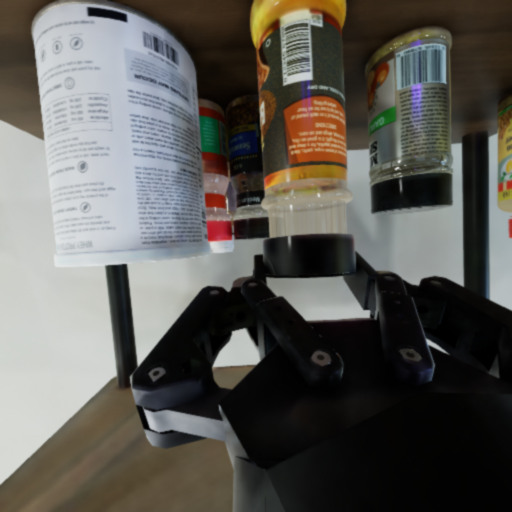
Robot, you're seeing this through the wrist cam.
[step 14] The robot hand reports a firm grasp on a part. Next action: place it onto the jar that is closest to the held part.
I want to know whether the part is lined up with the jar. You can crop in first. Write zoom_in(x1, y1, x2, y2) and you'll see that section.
zoom_in(220, 150, 400, 330)
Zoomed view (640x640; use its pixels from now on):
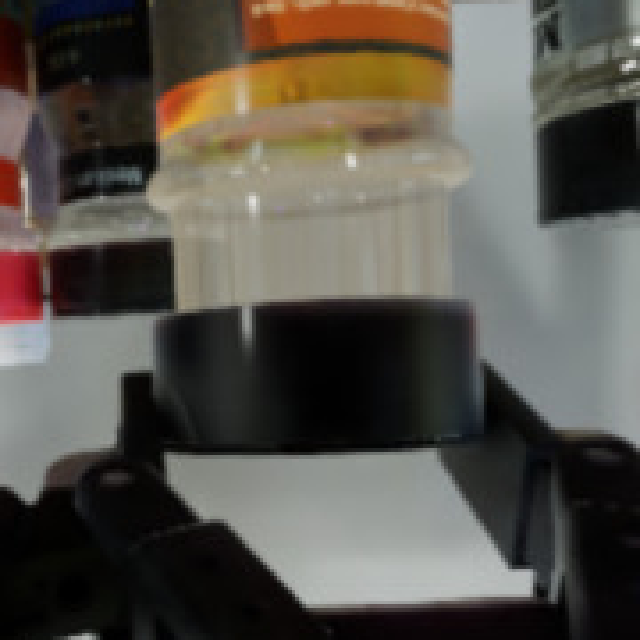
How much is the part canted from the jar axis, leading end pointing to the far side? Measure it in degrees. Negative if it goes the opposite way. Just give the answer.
5
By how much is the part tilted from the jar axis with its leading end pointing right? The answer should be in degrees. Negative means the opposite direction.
0
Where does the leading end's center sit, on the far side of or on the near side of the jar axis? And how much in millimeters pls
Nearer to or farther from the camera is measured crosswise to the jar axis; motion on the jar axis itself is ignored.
Unclear from this view: probably between 9 mm to the near side and 12 mm to the far side. I'd look again from closer, or from another side.
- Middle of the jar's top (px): (304, 203)
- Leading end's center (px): (308, 316)
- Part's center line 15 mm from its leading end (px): (312, 402)
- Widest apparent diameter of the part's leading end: 327 px
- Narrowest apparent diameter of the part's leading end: 28 px
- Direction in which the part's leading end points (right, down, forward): [-0.04, -1.00, 0.03]
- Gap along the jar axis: 19 mm
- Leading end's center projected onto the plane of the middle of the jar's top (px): (302, 203)
